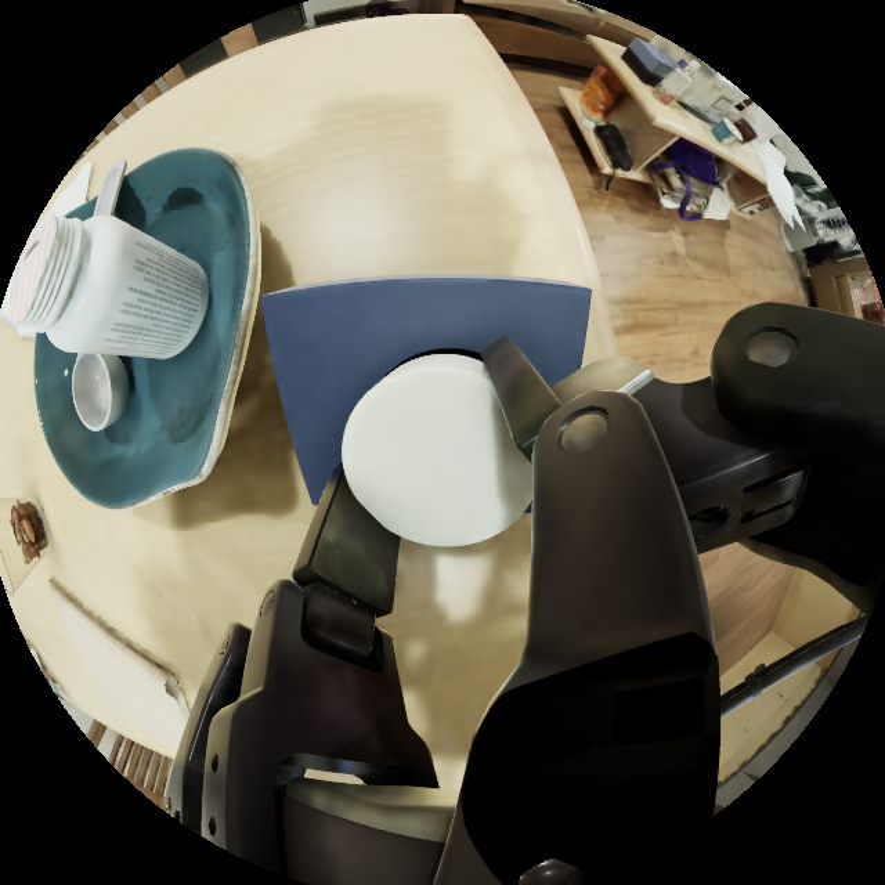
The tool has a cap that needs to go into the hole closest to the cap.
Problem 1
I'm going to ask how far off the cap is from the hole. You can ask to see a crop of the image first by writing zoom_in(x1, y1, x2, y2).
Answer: zoom_in(320, 250, 630, 560)
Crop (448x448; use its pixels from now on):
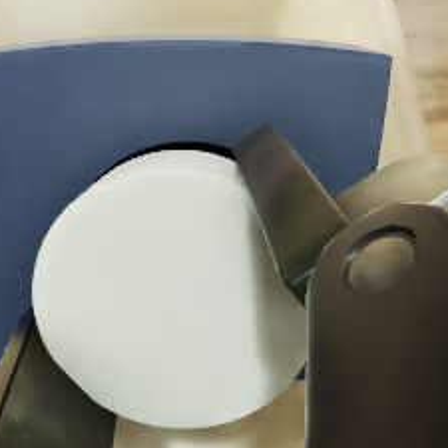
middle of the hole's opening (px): [188, 257]
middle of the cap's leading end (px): [182, 273]
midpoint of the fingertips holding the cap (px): [171, 261]
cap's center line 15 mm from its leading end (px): [172, 313]
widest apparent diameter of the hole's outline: 235 px
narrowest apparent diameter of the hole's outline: 205 px
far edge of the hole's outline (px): [183, 347]
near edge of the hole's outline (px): [194, 141]
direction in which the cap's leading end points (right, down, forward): [0.11, -0.40, 0.91]
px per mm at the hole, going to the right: 5.3
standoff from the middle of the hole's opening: 6 mm
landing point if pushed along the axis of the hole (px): [183, 256]
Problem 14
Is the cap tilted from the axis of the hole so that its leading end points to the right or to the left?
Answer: right
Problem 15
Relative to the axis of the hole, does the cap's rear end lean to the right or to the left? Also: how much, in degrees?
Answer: left, 4 degrees
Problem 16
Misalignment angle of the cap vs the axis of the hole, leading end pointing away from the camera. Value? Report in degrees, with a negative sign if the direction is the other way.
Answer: 9
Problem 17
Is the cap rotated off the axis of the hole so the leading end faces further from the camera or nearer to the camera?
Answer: further
